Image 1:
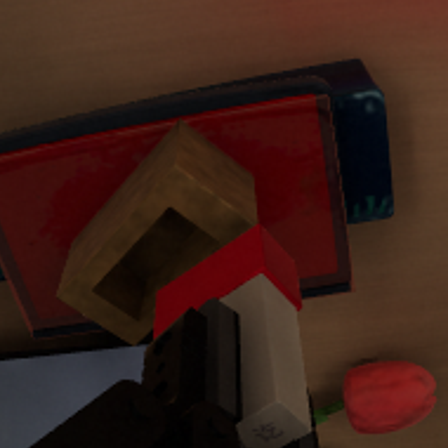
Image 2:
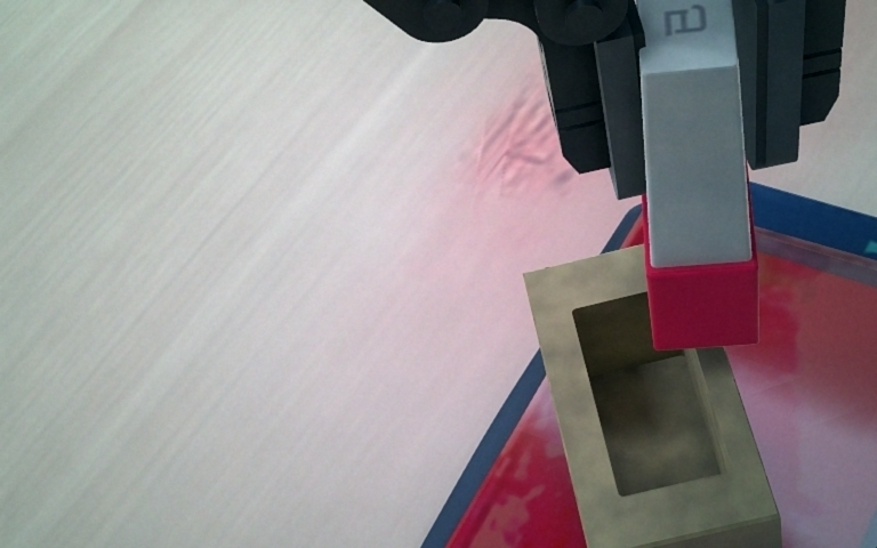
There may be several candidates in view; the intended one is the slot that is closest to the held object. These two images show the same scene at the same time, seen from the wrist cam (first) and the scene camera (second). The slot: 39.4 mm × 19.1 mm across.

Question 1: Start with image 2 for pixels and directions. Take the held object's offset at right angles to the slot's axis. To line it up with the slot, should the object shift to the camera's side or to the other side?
the camera's side
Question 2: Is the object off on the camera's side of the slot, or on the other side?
the other side
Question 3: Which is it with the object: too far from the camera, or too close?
Too far from the camera, 18 mm.
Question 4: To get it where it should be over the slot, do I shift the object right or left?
left
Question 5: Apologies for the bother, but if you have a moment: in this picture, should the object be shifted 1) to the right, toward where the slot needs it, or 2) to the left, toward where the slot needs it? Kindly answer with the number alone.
2
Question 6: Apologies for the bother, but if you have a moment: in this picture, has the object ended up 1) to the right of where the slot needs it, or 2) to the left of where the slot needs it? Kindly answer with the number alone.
1
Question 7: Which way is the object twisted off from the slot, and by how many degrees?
Clockwise, 11°
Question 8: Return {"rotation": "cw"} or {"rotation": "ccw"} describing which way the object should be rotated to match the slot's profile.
{"rotation": "ccw"}
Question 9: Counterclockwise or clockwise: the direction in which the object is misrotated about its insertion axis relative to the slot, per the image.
clockwise
